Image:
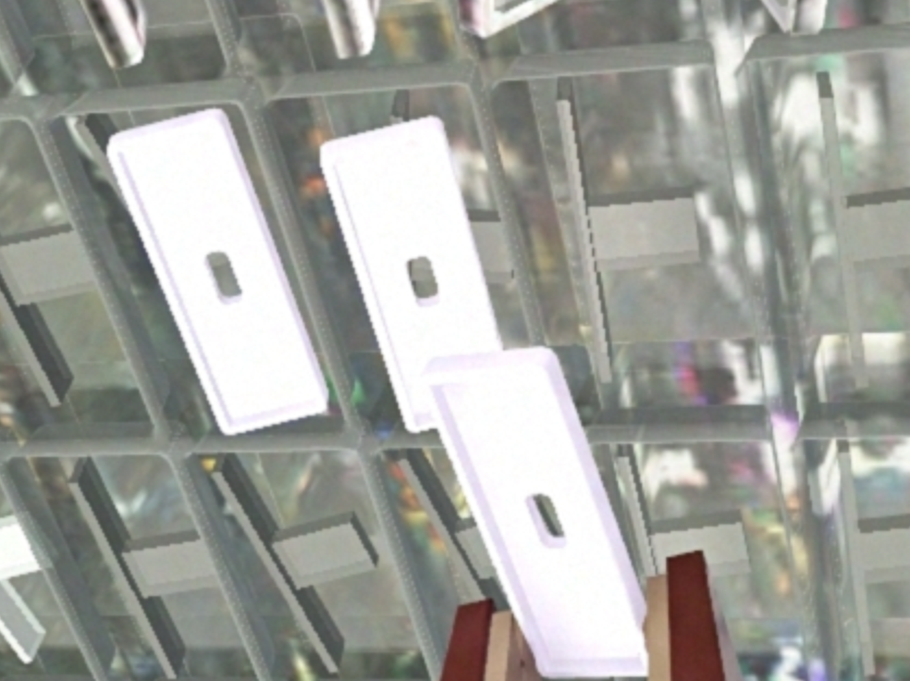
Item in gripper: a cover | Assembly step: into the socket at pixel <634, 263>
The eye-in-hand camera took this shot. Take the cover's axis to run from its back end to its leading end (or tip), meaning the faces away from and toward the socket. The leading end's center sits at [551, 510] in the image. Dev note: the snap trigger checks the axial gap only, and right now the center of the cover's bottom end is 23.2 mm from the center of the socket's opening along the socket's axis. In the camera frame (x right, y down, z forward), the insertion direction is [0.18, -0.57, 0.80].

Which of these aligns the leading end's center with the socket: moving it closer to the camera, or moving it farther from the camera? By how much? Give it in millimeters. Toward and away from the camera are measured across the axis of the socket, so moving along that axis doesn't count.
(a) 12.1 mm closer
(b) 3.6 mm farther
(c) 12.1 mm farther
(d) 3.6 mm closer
a
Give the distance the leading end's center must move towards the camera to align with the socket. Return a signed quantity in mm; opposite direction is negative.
12.1
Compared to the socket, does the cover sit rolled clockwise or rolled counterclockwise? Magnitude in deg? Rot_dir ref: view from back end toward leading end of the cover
6° counterclockwise
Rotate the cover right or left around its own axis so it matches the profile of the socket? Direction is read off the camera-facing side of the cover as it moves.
Right
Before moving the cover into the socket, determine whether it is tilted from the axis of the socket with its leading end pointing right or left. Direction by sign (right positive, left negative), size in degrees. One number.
4
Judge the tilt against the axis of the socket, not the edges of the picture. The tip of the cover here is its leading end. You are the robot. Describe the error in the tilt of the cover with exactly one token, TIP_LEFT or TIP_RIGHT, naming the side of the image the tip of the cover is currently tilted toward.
TIP_RIGHT
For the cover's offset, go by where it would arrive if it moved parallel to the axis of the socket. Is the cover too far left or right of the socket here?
left
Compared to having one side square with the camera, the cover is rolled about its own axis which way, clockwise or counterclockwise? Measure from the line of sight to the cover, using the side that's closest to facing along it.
Counterclockwise
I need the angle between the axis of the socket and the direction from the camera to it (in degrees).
36
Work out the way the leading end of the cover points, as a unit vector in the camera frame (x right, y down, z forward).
[0.25, -0.55, 0.80]
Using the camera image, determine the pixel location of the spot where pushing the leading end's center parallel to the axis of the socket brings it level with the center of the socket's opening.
[596, 353]
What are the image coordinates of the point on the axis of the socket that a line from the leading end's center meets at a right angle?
[591, 415]
